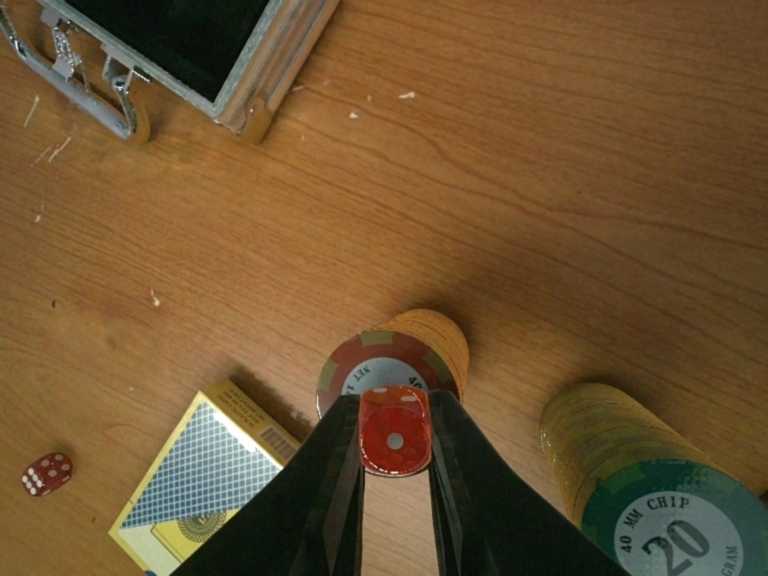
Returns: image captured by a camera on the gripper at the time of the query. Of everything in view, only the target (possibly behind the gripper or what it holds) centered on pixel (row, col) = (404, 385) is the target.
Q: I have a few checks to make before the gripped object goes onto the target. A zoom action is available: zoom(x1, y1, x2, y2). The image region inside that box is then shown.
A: zoom(220, 236, 560, 576)
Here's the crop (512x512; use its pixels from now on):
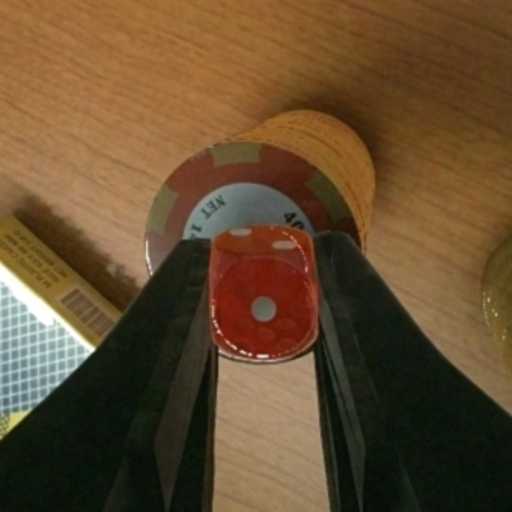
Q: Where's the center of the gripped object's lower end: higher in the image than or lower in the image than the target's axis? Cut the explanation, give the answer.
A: lower
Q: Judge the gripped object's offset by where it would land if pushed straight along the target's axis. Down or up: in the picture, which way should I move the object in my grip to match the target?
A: up
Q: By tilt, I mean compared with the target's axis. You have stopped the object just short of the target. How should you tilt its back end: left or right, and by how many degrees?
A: Left, 13°
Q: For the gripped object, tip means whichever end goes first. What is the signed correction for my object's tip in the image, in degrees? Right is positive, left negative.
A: 13°
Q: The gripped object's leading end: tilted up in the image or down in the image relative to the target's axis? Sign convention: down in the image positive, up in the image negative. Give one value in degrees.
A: -1
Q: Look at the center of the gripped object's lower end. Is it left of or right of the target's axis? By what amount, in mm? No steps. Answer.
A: right, 3 mm
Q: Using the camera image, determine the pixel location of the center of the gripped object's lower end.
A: (262, 268)
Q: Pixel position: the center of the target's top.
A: (248, 253)
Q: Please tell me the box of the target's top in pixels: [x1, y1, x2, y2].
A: [144, 141, 362, 365]
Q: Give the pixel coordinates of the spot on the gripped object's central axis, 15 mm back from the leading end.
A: (263, 306)
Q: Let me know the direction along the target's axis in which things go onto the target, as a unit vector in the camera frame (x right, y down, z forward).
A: [0.25, -0.02, 0.97]
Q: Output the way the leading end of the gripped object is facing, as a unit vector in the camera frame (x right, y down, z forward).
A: [0.02, -0.05, 1.00]
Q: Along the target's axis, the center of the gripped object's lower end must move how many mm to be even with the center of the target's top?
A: 2 mm
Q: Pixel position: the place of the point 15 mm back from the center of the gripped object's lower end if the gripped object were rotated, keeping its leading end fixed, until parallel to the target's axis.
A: (240, 303)
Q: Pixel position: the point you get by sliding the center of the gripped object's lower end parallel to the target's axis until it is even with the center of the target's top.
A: (265, 264)
